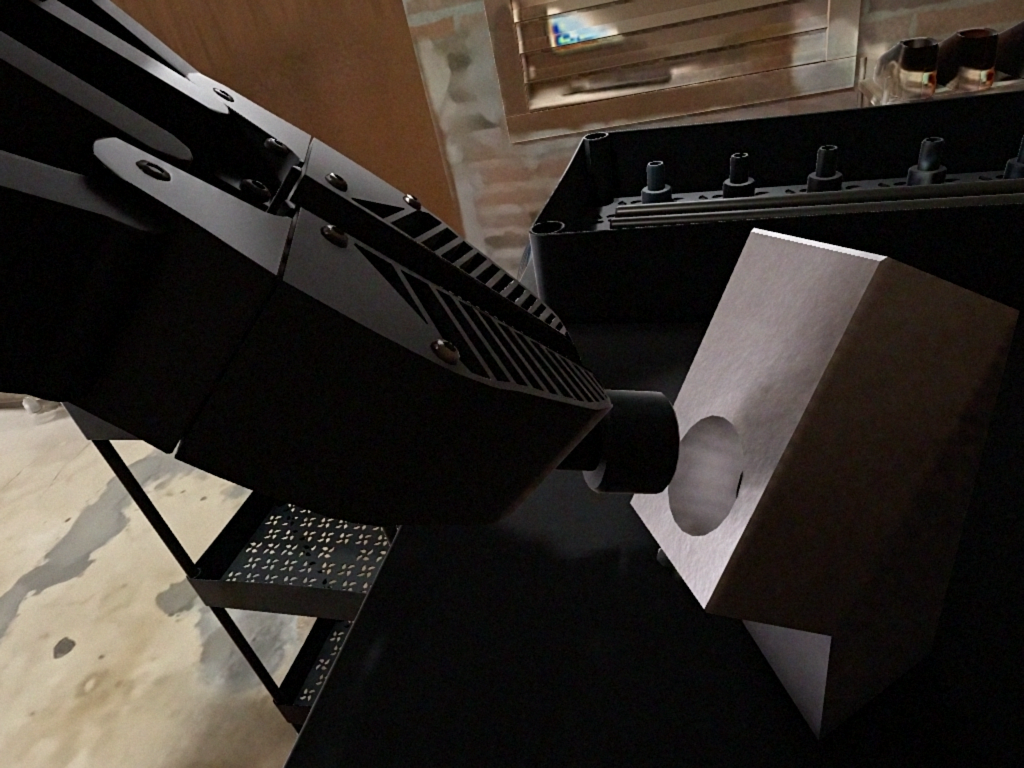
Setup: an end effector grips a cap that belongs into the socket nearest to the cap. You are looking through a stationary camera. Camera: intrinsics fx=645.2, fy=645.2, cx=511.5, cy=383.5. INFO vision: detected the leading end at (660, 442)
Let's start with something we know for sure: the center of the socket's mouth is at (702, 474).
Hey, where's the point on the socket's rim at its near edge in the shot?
(740, 485)
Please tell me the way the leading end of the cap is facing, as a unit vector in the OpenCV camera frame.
[0.98, 0.04, 0.18]
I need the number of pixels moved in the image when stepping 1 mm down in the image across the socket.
4.8
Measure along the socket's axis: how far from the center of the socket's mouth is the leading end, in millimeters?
13.2 mm
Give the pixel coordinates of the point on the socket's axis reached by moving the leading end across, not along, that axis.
(648, 460)
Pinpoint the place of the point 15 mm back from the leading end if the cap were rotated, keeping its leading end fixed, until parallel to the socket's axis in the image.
(593, 424)
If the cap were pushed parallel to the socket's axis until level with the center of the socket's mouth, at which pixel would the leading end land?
(715, 457)
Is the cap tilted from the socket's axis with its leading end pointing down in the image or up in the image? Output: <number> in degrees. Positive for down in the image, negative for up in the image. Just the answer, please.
-13
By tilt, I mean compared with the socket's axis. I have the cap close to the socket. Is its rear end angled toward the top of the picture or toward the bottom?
Bottom
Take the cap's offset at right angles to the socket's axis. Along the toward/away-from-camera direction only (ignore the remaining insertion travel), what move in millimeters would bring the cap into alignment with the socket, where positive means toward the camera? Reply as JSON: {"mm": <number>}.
{"mm": -2.8}
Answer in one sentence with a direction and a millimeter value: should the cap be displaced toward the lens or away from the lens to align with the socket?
It should be displaced 2.8 mm away from the lens.
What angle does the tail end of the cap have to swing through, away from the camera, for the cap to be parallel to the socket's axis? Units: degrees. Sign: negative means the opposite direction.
-6
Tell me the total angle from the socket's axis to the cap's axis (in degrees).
14°
